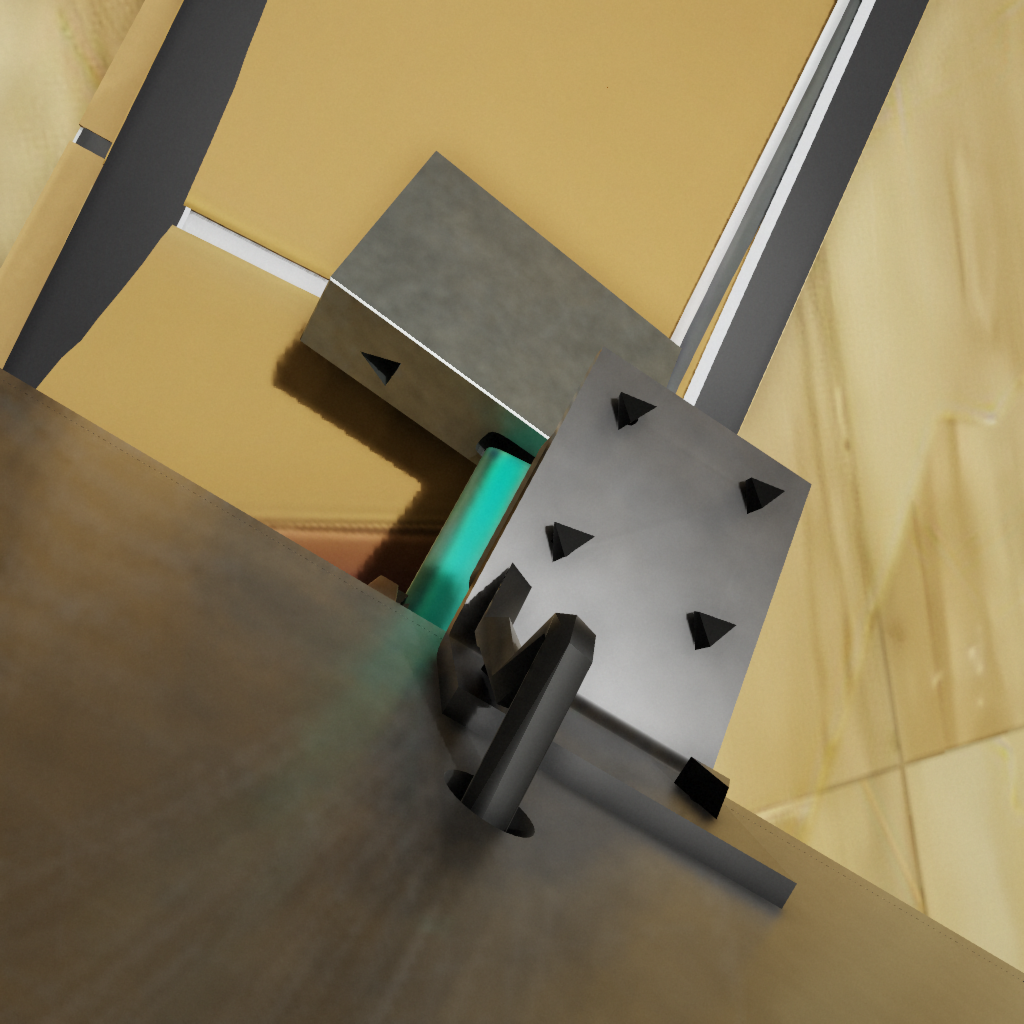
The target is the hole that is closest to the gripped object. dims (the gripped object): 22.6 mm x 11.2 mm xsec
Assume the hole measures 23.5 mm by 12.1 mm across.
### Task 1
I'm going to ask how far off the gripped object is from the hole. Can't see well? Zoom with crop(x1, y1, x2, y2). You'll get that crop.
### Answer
crop(390, 410, 660, 680)
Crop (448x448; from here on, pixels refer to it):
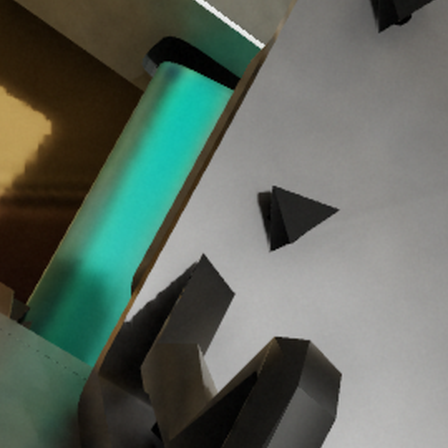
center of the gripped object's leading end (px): (226, 103)
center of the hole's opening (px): (217, 93)
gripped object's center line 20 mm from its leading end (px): (174, 206)
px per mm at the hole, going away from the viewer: 4.1
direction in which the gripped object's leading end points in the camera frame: [0.37, -0.74, 0.56]
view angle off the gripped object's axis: 53°
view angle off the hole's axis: 53°

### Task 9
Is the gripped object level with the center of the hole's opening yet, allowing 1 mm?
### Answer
yes
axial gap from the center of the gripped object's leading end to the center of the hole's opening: 0.2 mm
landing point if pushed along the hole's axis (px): (227, 102)

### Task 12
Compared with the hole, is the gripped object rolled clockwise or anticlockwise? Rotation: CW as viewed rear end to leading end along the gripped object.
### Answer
anticlockwise

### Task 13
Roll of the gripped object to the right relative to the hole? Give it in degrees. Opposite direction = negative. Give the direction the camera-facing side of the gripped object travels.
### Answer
-14

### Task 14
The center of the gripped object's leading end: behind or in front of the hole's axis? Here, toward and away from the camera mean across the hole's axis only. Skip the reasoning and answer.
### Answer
behind

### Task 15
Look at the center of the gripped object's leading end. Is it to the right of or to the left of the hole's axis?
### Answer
right

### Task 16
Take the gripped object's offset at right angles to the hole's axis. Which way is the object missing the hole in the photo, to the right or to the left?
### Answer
It's missing it to the right.

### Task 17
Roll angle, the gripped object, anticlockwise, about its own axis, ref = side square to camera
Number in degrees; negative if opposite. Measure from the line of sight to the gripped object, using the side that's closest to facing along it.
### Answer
-1
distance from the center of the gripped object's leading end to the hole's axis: 2.0 mm
